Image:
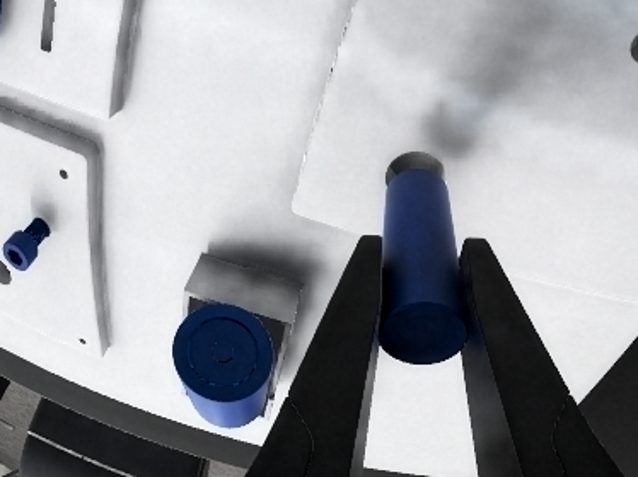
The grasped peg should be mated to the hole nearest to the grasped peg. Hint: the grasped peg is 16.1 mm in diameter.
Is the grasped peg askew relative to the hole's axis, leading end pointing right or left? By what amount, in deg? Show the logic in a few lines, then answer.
Leading end at (417, 195)
30 mm back along its center line: (420, 269)
If it were straight, that would be at (420, 272)
The difference has a component of 0.4 px left
At about 4.91 px/mm, that's 0.4 / 4.91 = 0.1 mm
Its back end leans asin(0.1 / 30) = 0° that way
Answer: 0 degrees
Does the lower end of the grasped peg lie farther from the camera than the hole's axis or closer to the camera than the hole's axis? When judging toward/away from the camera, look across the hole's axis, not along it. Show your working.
Leading end at (417, 195), hole at (416, 178)
Gap along the axis ≈ 12.5 mm
Pushed straight in, it lands at (416, 172)
Its miss has a component of 6.6 px closer to the camera
Scale that way ≈ 3.15 px/mm
Offset = 6.6 / 3.15 = 2.1 mm
Answer: Closer
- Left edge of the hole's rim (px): (385, 180)
